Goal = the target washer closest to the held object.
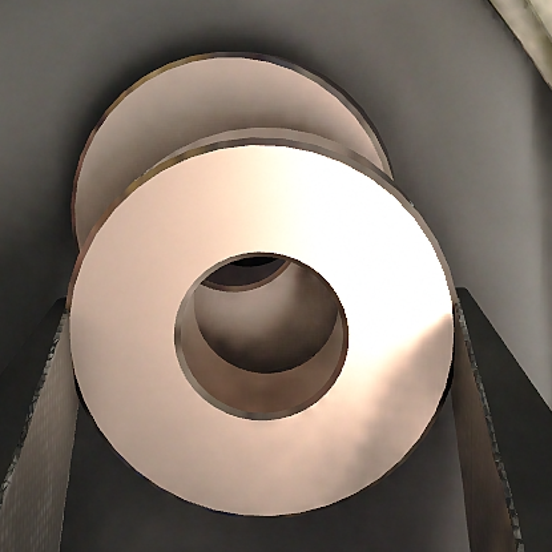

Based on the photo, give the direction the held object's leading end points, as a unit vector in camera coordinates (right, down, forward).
[0.01, -0.21, 0.98]
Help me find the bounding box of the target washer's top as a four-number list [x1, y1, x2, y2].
[70, 51, 398, 380]
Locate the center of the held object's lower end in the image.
(266, 304)
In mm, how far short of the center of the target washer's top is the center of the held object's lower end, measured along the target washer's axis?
Can't tell exactly when looking along the axis: roughly 0 to 11 mm. A side view would help.
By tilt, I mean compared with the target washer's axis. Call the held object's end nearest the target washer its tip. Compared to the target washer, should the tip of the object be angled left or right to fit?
Right.
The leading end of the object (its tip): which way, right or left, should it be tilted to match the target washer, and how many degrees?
Right, 5°
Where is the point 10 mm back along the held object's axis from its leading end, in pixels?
(262, 328)
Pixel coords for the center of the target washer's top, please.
(231, 220)
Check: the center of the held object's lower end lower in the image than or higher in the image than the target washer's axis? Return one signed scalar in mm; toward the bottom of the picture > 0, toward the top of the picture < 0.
8.2
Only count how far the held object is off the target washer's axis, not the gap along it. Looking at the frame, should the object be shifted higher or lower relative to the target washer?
Higher
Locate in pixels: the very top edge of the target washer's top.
(229, 50)
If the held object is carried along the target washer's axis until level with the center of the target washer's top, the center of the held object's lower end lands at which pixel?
(274, 288)
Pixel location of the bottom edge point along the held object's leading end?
(267, 469)
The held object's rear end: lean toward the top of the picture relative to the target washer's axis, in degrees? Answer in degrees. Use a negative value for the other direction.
-1
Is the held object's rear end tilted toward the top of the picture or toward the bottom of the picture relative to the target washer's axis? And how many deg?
Down, 1°
